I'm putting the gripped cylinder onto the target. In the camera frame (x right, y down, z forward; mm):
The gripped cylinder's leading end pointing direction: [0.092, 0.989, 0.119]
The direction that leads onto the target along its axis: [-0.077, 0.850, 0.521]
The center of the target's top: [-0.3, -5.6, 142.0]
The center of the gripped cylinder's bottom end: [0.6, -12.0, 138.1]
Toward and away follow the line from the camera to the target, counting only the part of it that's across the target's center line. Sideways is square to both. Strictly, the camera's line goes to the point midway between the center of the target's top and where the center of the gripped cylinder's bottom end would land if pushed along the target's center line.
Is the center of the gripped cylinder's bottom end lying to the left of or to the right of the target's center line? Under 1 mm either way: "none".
none
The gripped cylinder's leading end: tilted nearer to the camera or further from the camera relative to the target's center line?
nearer
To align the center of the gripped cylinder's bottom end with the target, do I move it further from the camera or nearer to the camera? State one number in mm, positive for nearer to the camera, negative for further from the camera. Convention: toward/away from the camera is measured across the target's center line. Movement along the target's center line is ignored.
0.0
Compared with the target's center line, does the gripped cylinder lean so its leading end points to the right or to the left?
right
